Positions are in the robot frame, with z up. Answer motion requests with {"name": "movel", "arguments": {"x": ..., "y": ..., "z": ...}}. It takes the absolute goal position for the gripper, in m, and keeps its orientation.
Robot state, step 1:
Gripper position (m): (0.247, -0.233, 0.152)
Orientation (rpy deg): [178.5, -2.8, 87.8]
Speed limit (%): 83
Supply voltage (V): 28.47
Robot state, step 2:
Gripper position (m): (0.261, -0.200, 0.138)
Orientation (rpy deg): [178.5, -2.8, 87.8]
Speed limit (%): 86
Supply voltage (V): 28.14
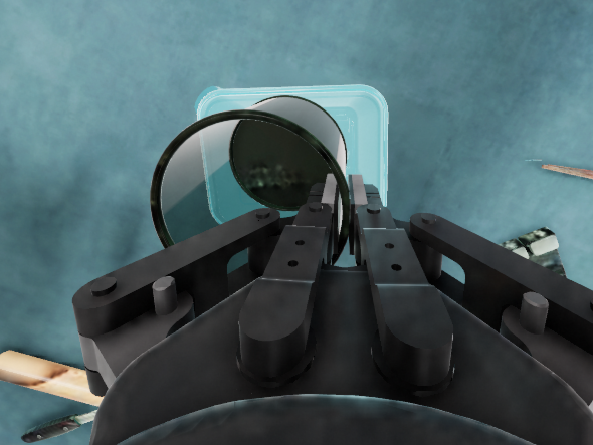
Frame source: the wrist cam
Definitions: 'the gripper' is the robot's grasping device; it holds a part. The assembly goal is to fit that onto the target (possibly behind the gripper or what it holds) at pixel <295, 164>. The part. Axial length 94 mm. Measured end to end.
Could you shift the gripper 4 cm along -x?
{"name": "movel", "arguments": {"x": 0.221, "y": -0.200, "z": 0.138}}
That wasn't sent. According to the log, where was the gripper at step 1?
(0.247, -0.233, 0.152)
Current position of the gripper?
(0.261, -0.200, 0.138)
